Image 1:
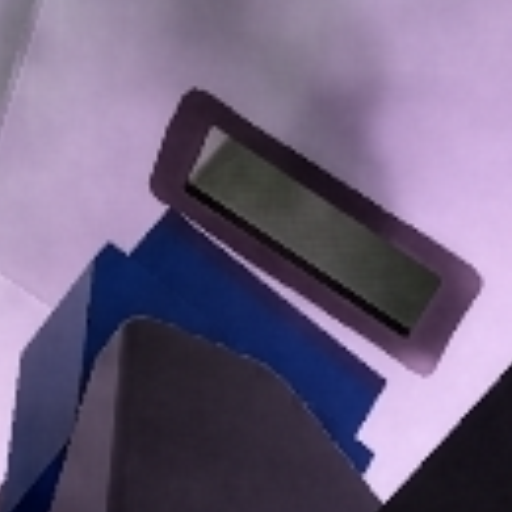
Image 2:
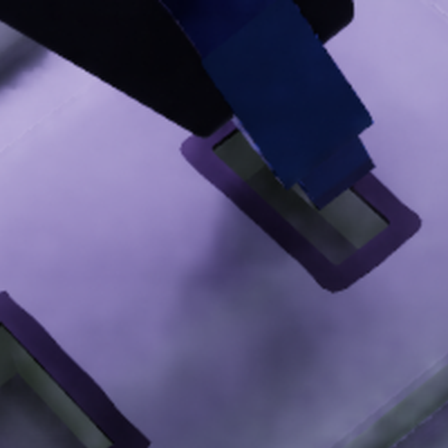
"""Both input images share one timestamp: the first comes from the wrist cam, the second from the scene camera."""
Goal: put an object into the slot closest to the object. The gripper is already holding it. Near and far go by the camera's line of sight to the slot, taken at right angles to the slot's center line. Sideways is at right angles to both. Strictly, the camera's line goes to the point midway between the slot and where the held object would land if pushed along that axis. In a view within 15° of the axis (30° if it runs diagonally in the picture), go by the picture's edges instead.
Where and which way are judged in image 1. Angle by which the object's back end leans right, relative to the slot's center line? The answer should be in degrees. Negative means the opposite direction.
2
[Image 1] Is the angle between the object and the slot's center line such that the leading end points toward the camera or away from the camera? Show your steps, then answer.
Leading end at (253, 325)
10 mm back along its center line: (200, 398)
If it were straight, that would be at (177, 420)
The difference has a component of 26.9 px toward the camera
At about 9.4 px/mm, that's 26.9 / 9.4 = 2.9 mm
Its back end leans asin(2.9 / 10) = 17° that way, so its leading end points away from the camera
=> Away
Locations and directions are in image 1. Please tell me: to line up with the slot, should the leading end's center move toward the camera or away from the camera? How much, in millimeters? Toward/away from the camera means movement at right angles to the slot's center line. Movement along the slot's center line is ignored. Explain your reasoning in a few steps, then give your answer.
Image 1: leading end at (253, 325), slot at (309, 233)
Image 2: leading end at (294, 123), slot at (298, 184)
Let g be the gap along the axis, d the offset away from image 1's camera, and s the offset to the right in image 1
s ≈ 1.0 mm
In image 1 it looks 7.2 mm out along the axis: 0.75 g + 0.67 d = 7.2
In image 2 it looks -0.3 mm across the axis (right is positive): 0.84 d - 0.54 s = -0.3
Solving: g = 9.3 mm, d = 0.3 mm
=> Toward, 0.3 mm
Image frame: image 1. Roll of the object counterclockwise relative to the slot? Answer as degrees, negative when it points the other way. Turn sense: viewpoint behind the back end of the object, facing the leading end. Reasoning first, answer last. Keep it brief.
Across its leading end, its midline runs from (144, 238) to (360, 411)
Matched to the slot, that would run from (135, 253) to (371, 397)
So it's rolled about 9° clockwise
=> -9
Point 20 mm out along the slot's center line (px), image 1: (162, 415)
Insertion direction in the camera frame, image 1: [0.46, -0.58, 0.67]
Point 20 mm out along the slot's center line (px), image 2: (297, 63)
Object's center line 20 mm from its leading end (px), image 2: (233, 23)
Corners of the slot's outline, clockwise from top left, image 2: (208, 148), (263, 106), (393, 222), (336, 267)
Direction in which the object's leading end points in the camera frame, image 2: [0.43, 0.23, 0.87]
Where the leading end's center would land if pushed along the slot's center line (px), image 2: (295, 177)
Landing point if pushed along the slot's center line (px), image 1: (319, 243)
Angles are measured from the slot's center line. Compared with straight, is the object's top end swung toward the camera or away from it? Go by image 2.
The top end is swung toward the camera.
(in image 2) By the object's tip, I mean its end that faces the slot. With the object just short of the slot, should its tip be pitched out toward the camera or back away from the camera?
Out toward the camera
